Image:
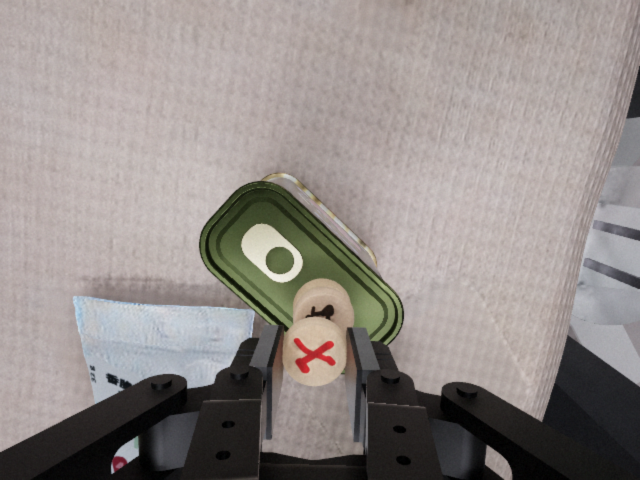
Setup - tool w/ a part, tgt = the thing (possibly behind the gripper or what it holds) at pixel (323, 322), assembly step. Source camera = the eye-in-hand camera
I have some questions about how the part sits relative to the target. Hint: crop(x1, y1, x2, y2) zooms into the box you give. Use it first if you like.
crop(250, 260, 380, 390)
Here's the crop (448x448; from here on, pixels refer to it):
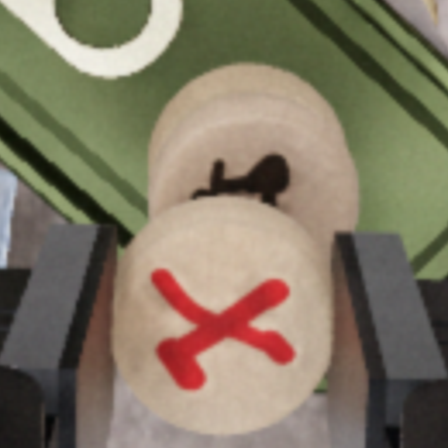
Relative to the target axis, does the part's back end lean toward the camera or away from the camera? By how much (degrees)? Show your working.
If it were straight, the part would be seen about 25° from end-on
It's seen about 22° from end-on
Its back end leans 25 - 22 = 3° toward the camera, so its leading end points away from the camera
=> 3° toward
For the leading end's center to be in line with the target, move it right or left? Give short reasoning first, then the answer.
Leading end at [223, 295], target at [254, 214]
Gap along the axis ≈ 7.7 mm
Pushed straight on, it lands at [223, 265]
Its miss has a component of 30.9 px left
Scale that way ≈ 8.72 px/mm
Offset = 30.9 / 8.72 = 3.5 mm
=> Right
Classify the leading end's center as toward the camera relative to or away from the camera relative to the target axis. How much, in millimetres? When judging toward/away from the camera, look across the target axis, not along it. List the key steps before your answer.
Leading end at [223, 295], target at [254, 214]
Gap along the axis ≈ 7.7 mm
Pushed straight on, it lands at [223, 265]
Its miss has a component of 51.0 px away from the camera
Scale that way ≈ 8.2 px/mm
Offset = 51.0 / 8.2 = 6.2 mm
=> 6.2 mm away
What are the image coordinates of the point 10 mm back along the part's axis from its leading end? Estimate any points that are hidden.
[222, 332]
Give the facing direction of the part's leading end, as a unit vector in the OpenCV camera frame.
[0.00, -0.15, 0.99]
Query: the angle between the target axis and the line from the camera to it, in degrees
22
